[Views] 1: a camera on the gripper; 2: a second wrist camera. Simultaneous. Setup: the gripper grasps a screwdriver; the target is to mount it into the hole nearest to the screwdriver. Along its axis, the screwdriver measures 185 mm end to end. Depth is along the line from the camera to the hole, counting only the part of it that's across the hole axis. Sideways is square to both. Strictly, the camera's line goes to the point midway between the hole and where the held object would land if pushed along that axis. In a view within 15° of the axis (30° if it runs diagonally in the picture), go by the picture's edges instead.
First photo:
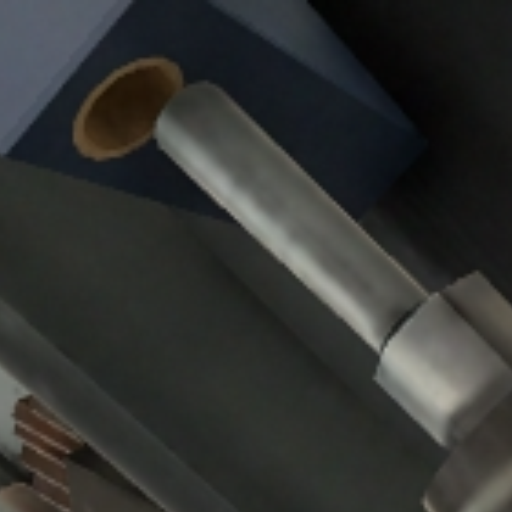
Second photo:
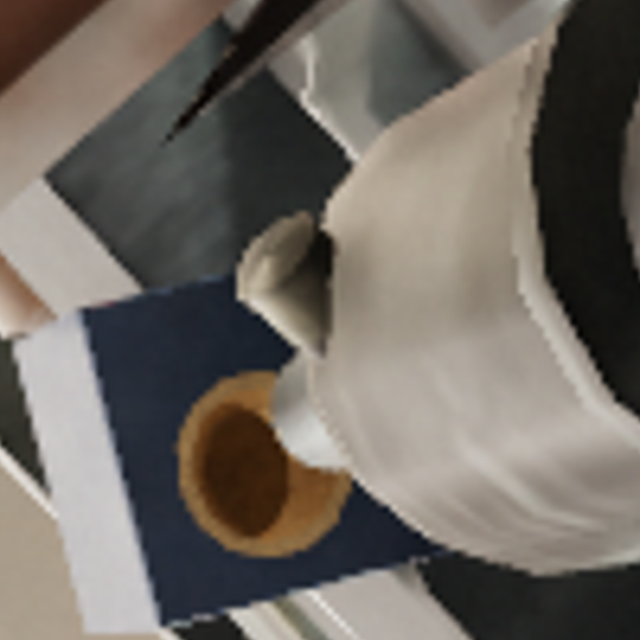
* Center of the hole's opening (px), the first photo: (129, 109)
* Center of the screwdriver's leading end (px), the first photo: (182, 110)
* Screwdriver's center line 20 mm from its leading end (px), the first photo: (372, 304)
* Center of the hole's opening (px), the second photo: (265, 464)
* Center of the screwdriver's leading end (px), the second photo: (328, 409)
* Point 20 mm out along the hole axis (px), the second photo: (348, 443)
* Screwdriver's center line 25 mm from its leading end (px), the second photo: (445, 365)
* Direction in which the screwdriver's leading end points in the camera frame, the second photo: [-0.31, 0.13, 0.94]
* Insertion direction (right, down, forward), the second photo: [-0.31, 0.11, 0.95]
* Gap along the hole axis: 0.7 mm
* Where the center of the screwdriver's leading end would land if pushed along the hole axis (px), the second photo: (325, 409)
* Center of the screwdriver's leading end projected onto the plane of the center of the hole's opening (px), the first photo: (175, 103)
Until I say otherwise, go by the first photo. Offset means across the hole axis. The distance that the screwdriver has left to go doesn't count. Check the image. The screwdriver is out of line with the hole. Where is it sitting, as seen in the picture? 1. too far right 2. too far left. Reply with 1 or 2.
1
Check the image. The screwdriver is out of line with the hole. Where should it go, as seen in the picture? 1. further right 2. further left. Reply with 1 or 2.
2
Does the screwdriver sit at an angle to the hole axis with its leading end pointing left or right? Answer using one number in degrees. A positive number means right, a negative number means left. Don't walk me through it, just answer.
-1
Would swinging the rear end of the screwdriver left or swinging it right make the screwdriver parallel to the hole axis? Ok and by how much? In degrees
Left, 1 deg
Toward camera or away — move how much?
3.9 mm toward the camera.
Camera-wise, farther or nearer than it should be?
Farther
